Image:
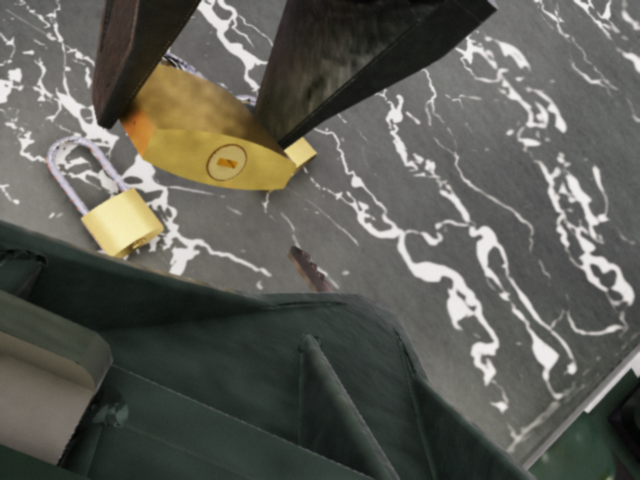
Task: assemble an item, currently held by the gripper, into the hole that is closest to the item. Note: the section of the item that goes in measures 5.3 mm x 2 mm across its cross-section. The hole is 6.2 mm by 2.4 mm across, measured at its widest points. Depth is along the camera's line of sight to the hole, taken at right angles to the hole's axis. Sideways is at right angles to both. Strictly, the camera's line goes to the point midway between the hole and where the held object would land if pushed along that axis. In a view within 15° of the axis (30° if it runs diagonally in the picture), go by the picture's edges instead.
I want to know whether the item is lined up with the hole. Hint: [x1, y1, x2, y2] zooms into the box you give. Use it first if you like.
[190, 110, 390, 310]
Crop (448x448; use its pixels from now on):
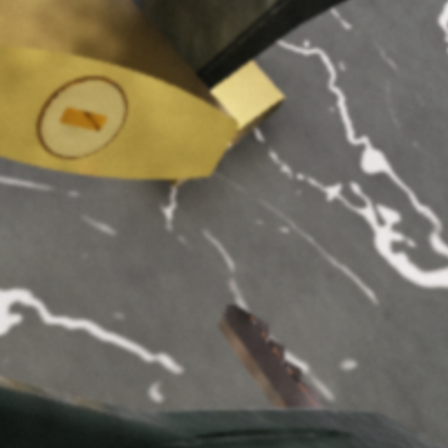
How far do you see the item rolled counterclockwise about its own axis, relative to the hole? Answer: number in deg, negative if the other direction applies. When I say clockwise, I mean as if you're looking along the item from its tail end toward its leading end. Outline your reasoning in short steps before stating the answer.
Across its leading end, its midline runs from (213, 311) to (240, 308)
Matched to the hole, that would run from (215, 308) to (239, 311)
So it's rolled about 14° counterclockwise
Answer: 14
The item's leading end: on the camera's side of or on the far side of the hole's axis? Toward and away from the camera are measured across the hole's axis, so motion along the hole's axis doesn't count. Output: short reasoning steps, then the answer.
Leading end at (227, 310), hole at (83, 119)
Gap along the axis ≈ 32.6 mm
Pushed straight in, it lands at (99, 141)
Its miss has a component of 26.7 px away from the camera
Scale that way ≈ 5.99 px/mm
Offset = 26.7 / 5.99 = 4.5 mm
Answer: far side
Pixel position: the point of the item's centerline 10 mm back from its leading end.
(271, 370)
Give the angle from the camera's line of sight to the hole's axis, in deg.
43
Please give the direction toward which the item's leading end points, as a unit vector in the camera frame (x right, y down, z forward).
[-0.49, -0.62, 0.61]
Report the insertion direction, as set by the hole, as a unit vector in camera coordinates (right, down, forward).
[-0.52, -0.63, 0.58]
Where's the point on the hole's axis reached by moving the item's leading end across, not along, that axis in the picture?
(212, 290)
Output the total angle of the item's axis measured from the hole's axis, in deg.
3
